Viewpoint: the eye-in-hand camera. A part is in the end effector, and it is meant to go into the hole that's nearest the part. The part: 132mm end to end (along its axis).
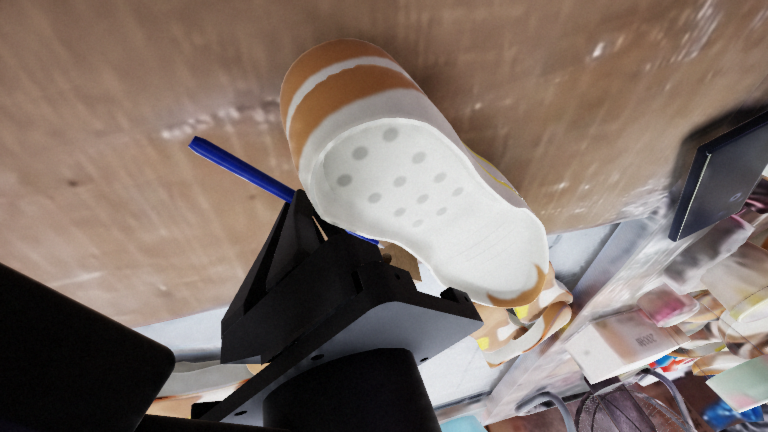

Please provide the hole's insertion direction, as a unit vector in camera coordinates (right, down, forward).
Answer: [0.54, 0.28, 0.79]
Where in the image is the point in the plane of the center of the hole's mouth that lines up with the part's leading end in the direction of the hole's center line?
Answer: (395, 251)
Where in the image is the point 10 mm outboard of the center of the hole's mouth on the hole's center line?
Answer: (378, 256)
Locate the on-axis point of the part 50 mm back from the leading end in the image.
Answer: (330, 217)
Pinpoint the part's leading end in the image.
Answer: (384, 247)
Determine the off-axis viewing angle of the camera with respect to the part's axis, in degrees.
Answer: 49°
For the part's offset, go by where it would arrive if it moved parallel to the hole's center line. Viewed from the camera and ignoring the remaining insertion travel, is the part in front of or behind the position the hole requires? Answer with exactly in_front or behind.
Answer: in_front
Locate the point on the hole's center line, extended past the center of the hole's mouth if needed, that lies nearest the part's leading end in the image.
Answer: (374, 255)
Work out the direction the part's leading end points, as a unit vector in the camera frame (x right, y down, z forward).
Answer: [0.67, 0.43, 0.61]
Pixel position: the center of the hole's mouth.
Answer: (386, 259)
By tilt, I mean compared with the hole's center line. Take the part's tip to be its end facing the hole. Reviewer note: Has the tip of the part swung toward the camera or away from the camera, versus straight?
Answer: The tip has swung 14° toward the camera.
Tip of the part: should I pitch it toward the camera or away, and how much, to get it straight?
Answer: Away, 14°
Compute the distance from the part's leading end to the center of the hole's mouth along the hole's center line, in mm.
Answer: 15.6 mm
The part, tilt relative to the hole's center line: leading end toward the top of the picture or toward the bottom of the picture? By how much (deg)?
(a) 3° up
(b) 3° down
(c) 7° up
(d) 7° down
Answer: d
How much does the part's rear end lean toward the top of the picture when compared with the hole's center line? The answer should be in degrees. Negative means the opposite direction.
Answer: 7
